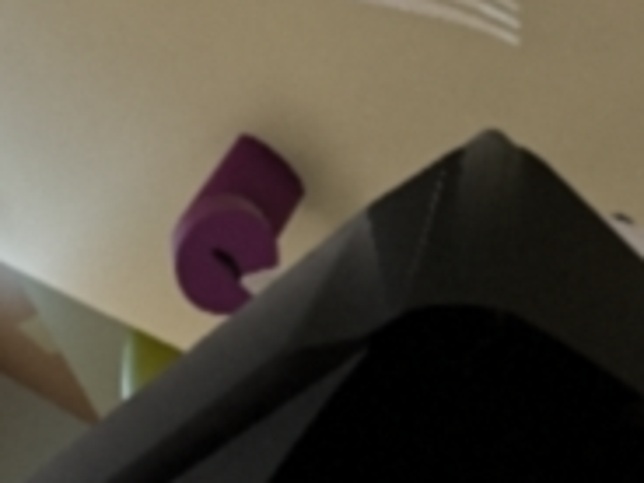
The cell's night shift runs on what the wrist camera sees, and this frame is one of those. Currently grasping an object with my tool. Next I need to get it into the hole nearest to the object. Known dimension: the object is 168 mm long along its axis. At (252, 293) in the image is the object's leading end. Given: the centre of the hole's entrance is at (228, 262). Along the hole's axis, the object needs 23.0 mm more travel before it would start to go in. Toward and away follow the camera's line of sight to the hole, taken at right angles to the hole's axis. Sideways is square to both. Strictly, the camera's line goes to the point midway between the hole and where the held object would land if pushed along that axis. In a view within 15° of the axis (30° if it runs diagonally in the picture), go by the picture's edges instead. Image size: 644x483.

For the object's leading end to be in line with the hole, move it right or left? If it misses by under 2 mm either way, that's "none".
left
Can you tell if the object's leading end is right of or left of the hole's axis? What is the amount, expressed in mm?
right, 3 mm
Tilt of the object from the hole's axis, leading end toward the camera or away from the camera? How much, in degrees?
Hard to tell from this view: somewhere between 7 deg toward and 28 deg away. I'd look again from closer, or from another side.
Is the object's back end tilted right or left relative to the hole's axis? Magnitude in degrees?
Can't tell exactly from this view: somewhere between 3 deg left and 31 deg right. I'd look again from closer, or from another side.
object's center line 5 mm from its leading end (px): (256, 292)
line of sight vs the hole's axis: 22 deg
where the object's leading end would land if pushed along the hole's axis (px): (238, 261)
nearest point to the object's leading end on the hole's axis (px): (240, 294)
